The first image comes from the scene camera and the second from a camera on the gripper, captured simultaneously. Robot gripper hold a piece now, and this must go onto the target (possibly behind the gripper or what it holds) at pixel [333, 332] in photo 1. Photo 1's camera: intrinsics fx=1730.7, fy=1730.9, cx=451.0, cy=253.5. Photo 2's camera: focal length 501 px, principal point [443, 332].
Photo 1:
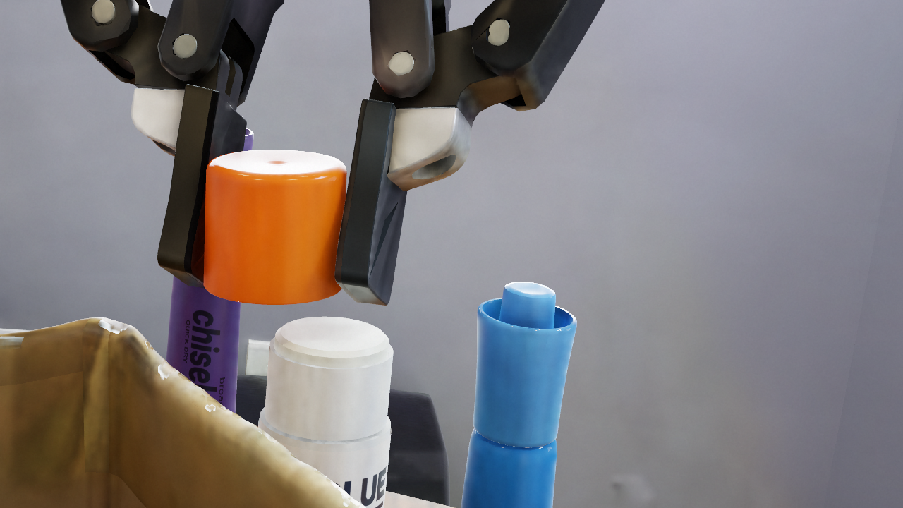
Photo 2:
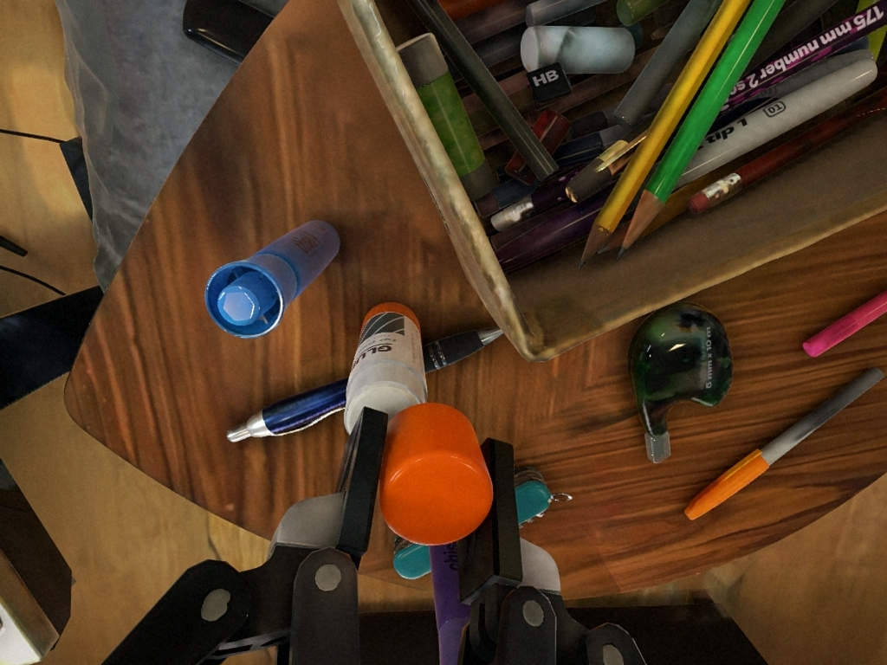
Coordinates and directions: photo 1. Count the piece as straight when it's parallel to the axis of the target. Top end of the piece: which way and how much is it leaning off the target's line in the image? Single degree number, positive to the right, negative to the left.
-3°
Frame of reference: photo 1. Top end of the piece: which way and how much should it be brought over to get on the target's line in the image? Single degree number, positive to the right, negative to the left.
3°
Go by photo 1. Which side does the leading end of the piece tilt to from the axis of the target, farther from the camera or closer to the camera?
Closer
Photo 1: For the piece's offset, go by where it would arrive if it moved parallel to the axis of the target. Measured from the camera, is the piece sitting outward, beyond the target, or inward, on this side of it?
Outward
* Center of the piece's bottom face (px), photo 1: [273, 285]
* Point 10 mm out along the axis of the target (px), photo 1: [337, 285]
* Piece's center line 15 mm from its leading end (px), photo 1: [273, 212]
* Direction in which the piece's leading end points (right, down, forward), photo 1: [-0.03, 0.97, 0.25]
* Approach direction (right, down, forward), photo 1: [-0.09, 0.95, 0.29]
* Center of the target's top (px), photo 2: [384, 423]
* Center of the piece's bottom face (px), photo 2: [428, 445]
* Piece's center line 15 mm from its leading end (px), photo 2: [434, 477]
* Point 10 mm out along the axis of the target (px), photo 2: [383, 440]
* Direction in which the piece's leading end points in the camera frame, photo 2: [-0.14, -0.33, 0.93]
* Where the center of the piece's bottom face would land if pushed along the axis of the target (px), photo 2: [426, 431]
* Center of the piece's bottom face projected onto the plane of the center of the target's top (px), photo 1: [271, 324]
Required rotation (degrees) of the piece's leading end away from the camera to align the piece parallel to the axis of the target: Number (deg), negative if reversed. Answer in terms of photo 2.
3
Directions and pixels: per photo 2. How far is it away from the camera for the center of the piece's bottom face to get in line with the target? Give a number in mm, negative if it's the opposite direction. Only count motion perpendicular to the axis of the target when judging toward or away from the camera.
-3.3
